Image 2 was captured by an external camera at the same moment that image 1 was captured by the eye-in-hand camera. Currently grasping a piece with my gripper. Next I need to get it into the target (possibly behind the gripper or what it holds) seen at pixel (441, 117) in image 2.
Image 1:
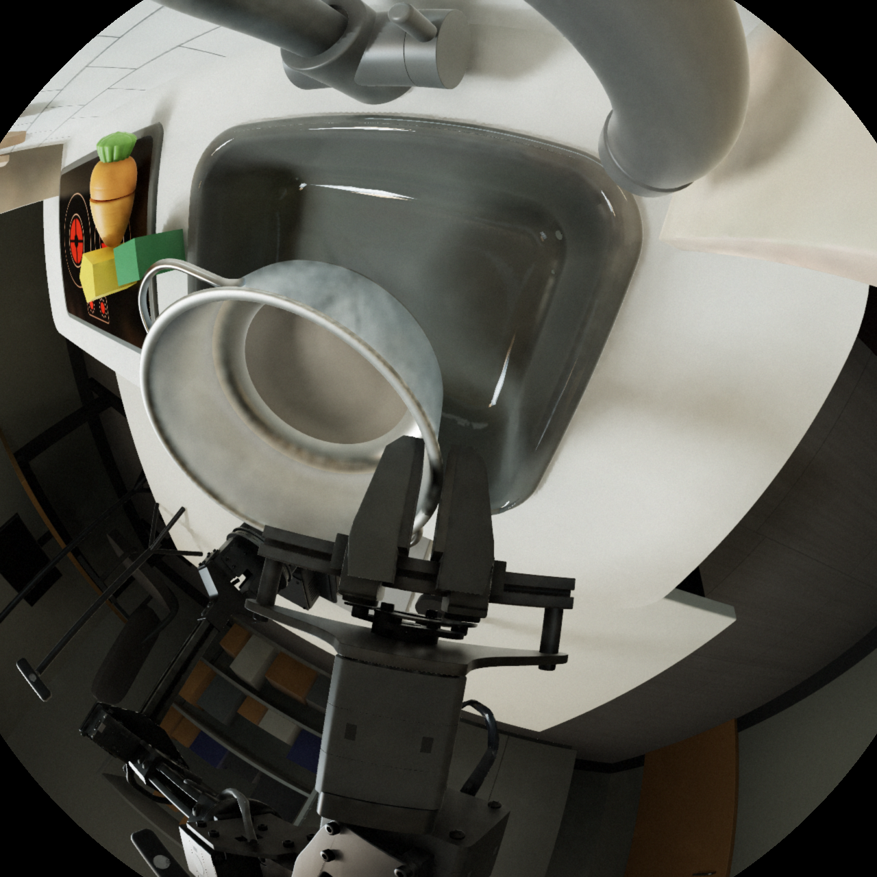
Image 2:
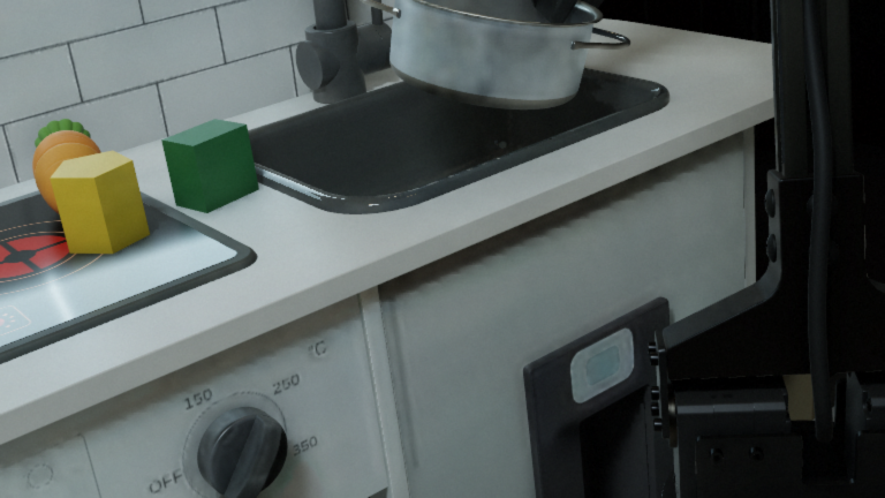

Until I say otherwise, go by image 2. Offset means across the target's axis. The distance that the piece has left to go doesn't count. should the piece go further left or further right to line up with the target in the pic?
further left
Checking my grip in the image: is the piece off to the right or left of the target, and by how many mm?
Right, 25.7 mm
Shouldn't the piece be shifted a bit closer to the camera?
No
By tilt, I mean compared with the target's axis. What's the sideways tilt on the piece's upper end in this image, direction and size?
Right, 15°
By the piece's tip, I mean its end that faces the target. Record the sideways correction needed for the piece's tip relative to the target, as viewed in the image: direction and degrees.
Right, 15°
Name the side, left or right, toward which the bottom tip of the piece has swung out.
left
